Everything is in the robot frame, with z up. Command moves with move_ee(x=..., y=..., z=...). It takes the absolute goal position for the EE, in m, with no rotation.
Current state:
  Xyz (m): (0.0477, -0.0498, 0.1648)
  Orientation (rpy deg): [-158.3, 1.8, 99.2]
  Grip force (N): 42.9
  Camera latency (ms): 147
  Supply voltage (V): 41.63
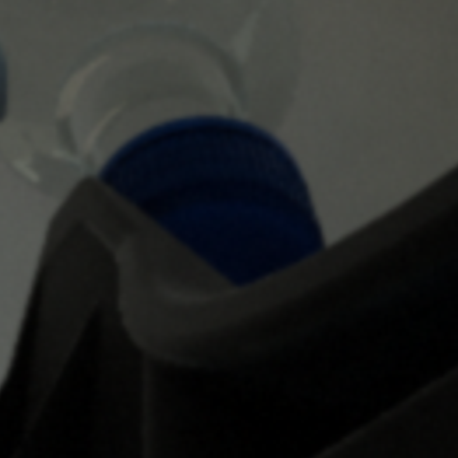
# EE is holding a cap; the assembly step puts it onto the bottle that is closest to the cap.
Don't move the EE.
move_ee(x=0.0477, y=-0.0498, z=0.1648)
